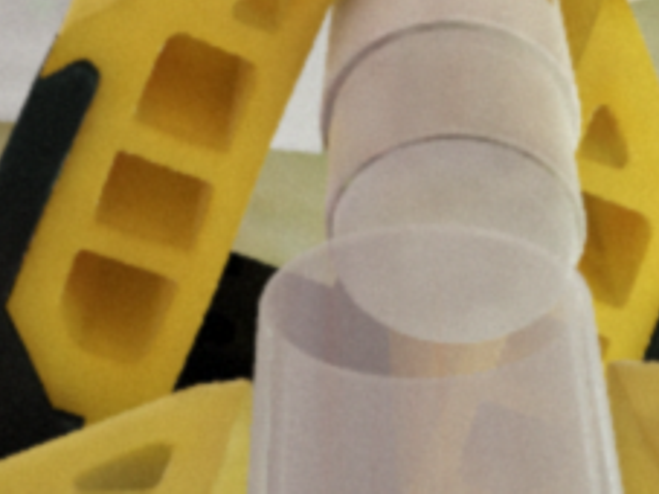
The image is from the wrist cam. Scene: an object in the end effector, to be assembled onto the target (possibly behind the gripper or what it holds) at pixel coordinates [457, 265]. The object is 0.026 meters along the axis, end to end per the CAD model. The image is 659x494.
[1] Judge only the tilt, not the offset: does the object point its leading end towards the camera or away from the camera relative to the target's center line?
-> towards

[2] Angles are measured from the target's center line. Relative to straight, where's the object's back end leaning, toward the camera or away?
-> It's leaning away from the camera.

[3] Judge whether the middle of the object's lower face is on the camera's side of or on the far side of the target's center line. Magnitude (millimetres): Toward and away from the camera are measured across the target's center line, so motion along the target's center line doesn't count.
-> 2.6 mm to the camera's side

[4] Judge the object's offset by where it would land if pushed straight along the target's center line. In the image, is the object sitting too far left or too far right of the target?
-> Left

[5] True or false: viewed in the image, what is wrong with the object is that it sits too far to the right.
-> False
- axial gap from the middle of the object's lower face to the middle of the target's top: 7.2 mm
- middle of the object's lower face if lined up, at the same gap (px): [462, 332]
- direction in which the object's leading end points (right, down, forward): [0.00, -0.71, 0.70]
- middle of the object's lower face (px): [424, 308]
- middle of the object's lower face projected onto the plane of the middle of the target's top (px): [421, 243]
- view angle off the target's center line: 44 deg
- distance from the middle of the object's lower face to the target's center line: 3.9 mm
